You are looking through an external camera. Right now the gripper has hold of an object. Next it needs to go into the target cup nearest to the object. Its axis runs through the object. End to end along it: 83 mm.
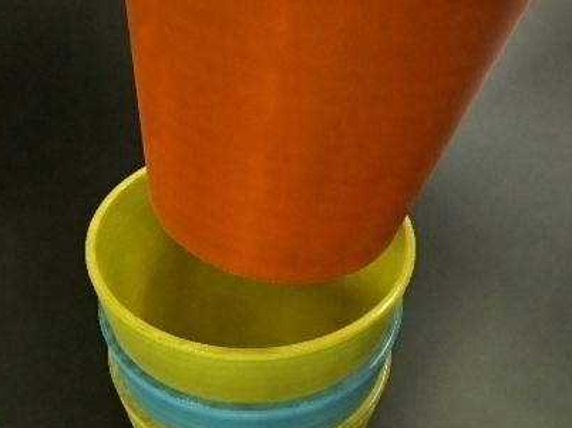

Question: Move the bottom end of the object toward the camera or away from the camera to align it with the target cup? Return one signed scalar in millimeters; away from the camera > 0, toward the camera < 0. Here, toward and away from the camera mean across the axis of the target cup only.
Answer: 4

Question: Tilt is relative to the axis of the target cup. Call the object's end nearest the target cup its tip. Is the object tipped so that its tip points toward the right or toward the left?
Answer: Its tip points toward the left.

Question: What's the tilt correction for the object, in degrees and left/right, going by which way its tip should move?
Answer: 8° right

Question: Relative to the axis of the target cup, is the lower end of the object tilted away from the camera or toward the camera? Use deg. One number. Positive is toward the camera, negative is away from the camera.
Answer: 1
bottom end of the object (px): [272, 203]
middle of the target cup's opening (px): [248, 233]
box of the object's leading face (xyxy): [149, 136, 393, 287]
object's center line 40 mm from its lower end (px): [307, 27]
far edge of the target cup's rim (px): [251, 146]
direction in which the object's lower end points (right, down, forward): [-0.10, 0.68, 0.73]
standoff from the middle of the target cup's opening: 12 mm
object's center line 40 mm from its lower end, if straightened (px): [277, 27]
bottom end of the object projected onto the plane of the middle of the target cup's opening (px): [271, 245]
